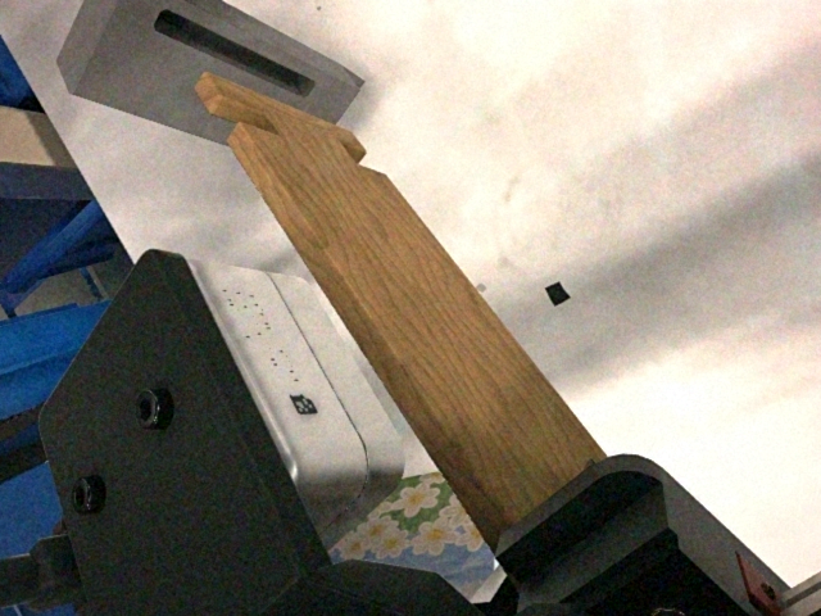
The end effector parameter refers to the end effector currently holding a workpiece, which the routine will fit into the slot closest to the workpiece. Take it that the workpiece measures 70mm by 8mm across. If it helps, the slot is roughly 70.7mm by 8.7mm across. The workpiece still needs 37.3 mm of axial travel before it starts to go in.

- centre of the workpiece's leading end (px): [280, 112]
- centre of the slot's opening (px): [242, 58]
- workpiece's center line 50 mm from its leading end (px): [349, 207]
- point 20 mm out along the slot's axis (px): [262, 88]
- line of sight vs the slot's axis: 37°
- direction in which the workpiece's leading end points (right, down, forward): [-0.53, -0.74, 0.42]
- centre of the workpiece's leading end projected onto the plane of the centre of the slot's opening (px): [242, 54]
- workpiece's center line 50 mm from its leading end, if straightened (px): [342, 205]
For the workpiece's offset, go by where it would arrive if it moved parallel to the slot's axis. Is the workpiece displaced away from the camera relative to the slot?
No
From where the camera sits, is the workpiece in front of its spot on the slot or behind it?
in front
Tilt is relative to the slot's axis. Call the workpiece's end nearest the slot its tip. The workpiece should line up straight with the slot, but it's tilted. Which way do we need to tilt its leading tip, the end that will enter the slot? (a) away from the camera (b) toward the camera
a
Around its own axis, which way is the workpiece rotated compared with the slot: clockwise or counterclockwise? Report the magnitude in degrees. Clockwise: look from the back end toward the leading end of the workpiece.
clockwise, 1°
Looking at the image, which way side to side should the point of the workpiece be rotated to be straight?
Right
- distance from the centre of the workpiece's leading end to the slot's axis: 0.0018 m
